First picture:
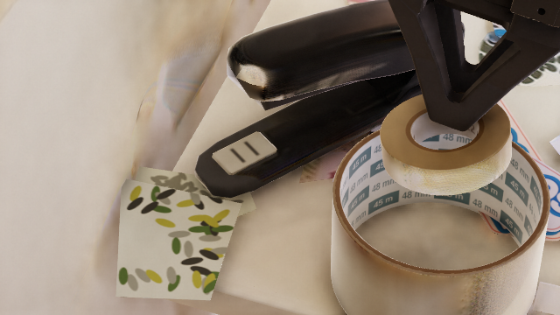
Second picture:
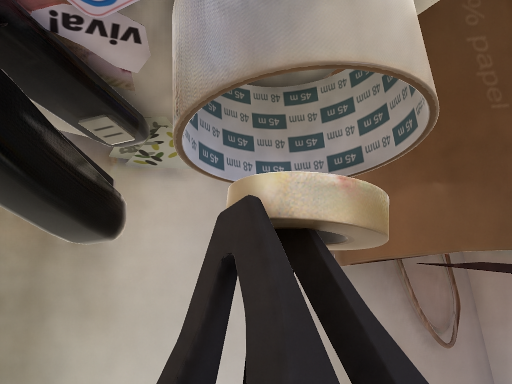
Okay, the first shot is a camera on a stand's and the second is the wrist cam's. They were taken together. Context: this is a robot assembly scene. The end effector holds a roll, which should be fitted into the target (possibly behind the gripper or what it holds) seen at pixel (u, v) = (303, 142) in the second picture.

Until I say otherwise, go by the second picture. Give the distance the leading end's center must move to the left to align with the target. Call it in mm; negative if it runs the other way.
-0.9
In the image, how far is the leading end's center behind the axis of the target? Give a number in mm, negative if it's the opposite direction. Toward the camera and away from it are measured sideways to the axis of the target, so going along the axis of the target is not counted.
-1.6
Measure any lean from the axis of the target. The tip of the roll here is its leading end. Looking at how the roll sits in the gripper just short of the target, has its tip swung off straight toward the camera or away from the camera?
Its tip has swung 3° toward the camera.
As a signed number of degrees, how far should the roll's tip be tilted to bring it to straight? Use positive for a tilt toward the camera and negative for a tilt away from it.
-3°
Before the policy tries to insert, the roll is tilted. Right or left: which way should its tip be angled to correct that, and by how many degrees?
Left, 10 degrees
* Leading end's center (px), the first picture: (446, 154)
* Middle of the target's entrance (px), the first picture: (441, 192)
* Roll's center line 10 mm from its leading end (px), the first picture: (445, 133)
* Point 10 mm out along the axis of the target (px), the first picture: (443, 174)
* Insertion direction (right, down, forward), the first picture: [0.01, 0.70, 0.71]
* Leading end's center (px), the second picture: (306, 196)
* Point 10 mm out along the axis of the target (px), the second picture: (306, 171)
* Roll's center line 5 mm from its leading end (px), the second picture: (305, 212)
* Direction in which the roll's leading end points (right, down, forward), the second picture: [0.09, -0.96, 0.27]
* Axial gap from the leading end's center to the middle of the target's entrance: 18.6 mm
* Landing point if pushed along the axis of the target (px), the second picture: (300, 140)
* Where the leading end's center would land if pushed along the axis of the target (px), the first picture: (443, 189)
